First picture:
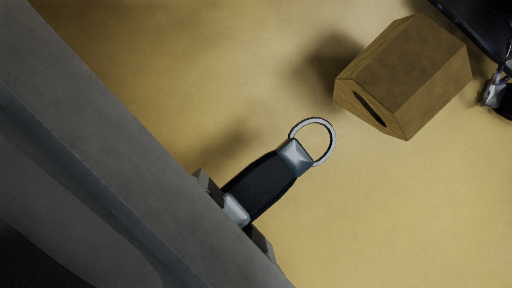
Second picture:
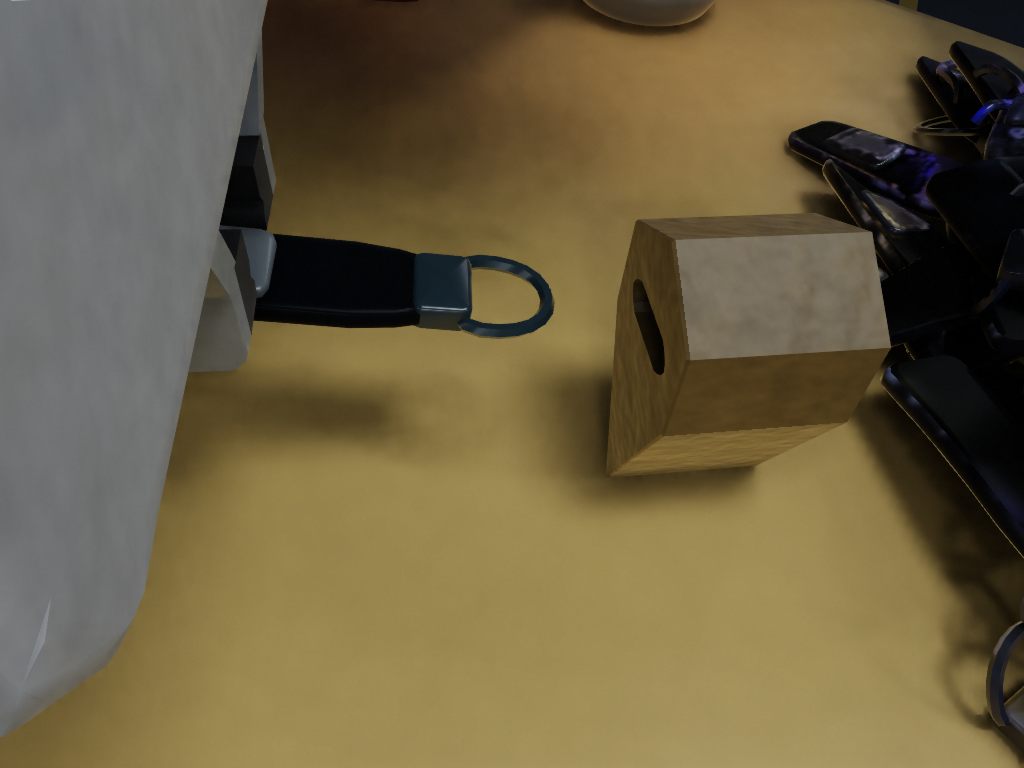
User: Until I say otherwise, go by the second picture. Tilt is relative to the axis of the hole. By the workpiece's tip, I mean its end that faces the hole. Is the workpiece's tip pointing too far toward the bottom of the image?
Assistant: Yes

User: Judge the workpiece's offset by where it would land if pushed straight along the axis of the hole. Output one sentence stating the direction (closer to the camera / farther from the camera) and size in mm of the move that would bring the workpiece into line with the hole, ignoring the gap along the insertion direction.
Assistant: Move it 4 mm closer to the camera.

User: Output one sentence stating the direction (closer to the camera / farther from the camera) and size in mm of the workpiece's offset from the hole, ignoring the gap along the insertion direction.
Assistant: The workpiece is 4 mm farther from the camera.

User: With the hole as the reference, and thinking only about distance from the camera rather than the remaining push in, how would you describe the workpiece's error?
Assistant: Further from the camera than the target

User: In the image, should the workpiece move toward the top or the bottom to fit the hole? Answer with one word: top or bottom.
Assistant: bottom
